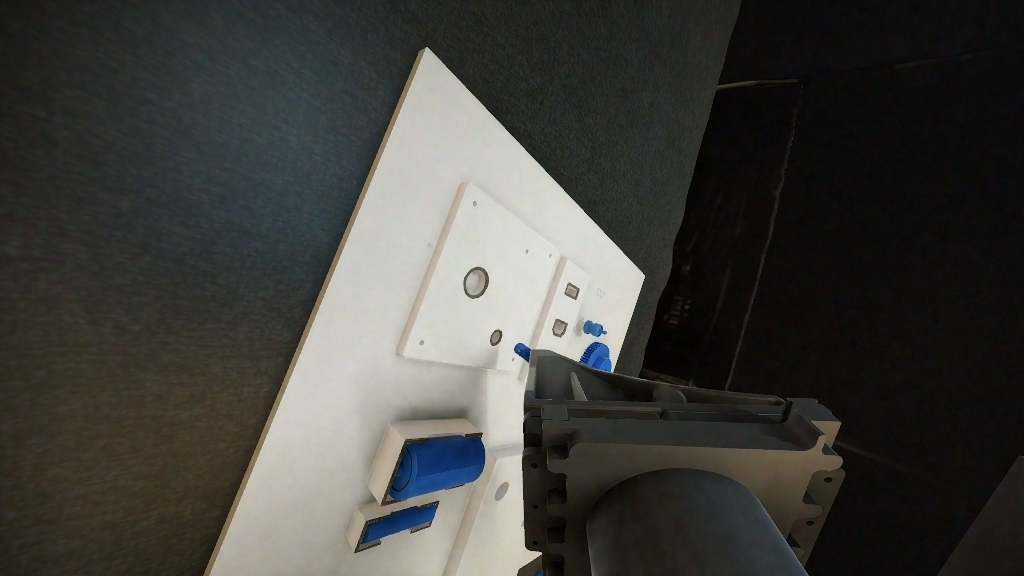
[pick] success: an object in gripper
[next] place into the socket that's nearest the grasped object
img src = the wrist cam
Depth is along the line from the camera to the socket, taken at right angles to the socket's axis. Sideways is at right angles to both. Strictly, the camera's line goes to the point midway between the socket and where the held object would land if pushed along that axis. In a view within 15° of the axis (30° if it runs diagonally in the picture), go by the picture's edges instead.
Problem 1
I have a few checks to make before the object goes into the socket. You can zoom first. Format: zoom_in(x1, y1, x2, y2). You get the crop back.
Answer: zoom_in(460, 290, 560, 390)
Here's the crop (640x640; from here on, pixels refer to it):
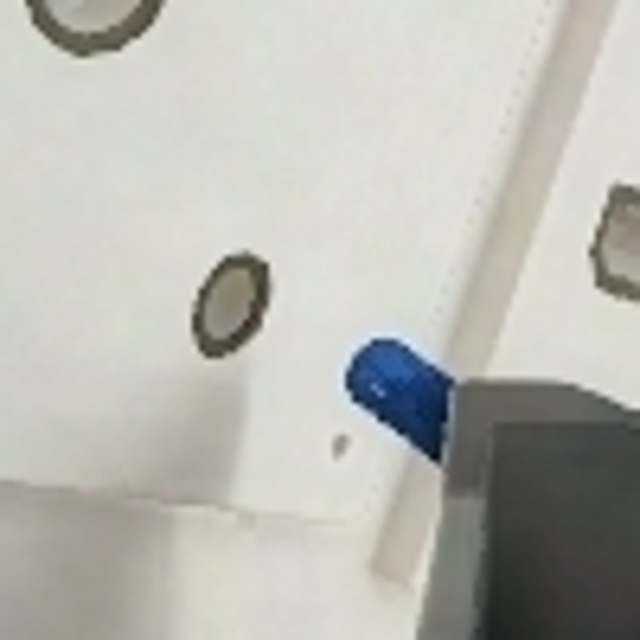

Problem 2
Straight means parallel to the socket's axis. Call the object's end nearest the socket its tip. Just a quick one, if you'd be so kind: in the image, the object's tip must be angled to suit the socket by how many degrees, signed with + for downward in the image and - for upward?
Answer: +8°

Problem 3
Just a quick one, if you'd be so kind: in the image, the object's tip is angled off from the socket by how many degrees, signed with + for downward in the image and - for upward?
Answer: -8°

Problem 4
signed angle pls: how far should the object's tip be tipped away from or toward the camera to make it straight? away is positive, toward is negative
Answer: -9°

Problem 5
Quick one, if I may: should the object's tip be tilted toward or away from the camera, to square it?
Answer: Toward

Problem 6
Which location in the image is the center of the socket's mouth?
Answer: (232, 305)

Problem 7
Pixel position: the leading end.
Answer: (375, 370)

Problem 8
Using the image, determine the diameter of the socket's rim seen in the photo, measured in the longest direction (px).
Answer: 77

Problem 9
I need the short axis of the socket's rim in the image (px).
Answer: 50

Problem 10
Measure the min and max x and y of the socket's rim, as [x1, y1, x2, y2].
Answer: [204, 268, 259, 341]

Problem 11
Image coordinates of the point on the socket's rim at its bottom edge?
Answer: (216, 340)

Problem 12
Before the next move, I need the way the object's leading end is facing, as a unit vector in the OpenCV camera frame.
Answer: [-0.56, -0.27, 0.79]

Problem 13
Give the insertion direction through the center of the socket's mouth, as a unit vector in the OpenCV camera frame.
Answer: [-0.72, -0.21, 0.66]

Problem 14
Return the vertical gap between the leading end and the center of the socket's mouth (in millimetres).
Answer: 22.7

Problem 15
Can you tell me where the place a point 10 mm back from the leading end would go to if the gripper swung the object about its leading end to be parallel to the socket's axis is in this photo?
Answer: (445, 402)

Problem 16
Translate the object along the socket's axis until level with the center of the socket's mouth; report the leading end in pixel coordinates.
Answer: (233, 305)
